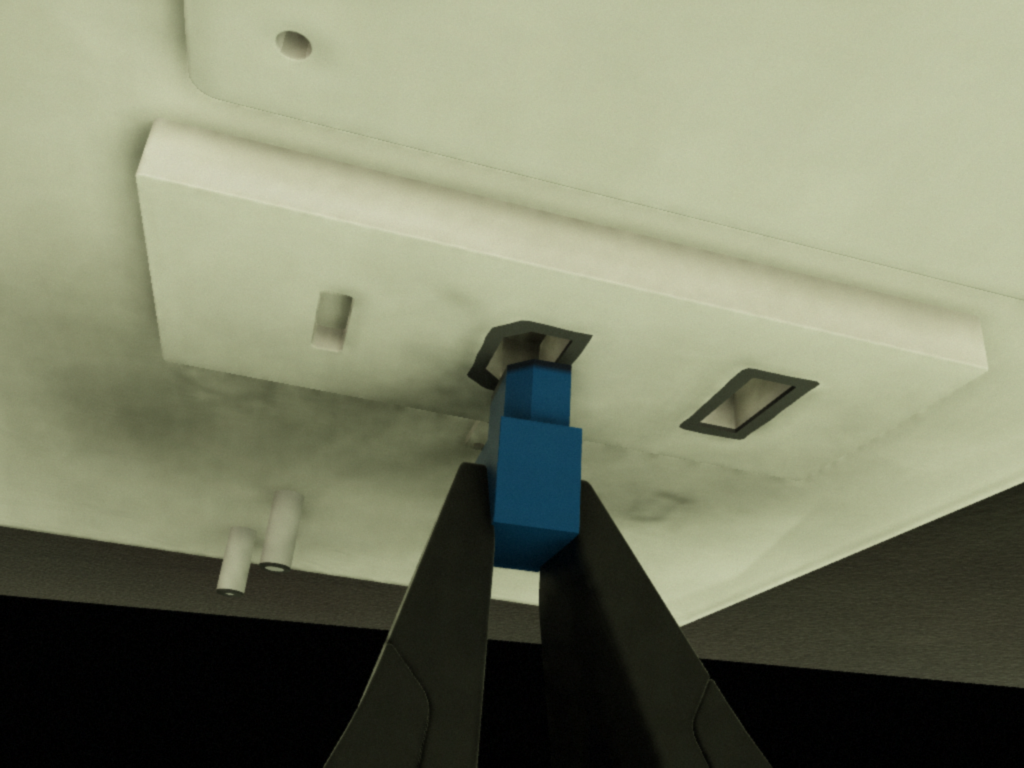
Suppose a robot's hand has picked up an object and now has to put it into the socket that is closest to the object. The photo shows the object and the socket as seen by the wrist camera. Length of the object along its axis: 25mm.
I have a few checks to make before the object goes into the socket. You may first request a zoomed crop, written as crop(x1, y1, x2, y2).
crop(350, 200, 730, 580)
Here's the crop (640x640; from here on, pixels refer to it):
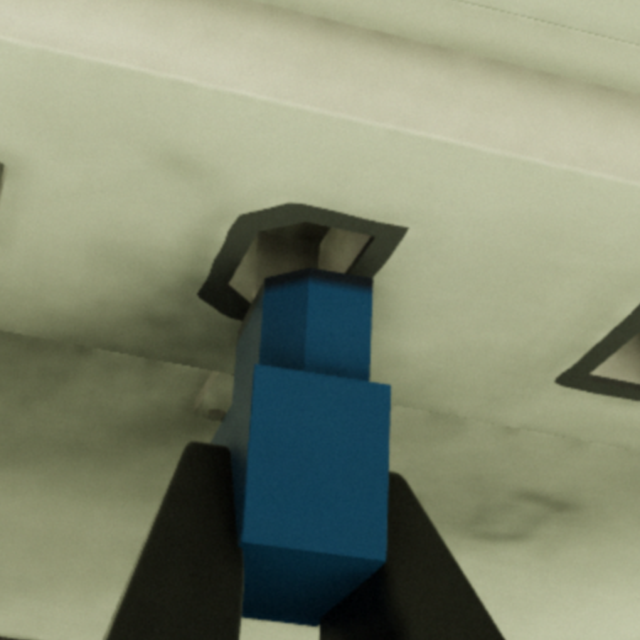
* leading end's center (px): (298, 313)
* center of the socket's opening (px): (292, 272)
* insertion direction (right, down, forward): [0.08, -0.89, 0.45]
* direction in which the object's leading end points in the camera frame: [0.06, -0.89, 0.45]
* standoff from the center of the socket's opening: 0.003 m
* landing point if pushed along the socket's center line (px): (301, 282)

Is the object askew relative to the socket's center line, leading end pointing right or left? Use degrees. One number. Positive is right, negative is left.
-1

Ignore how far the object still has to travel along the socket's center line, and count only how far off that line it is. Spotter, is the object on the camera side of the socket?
No

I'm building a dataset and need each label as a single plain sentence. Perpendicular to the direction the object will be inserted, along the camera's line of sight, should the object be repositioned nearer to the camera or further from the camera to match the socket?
It should be repositioned nearer to the camera.
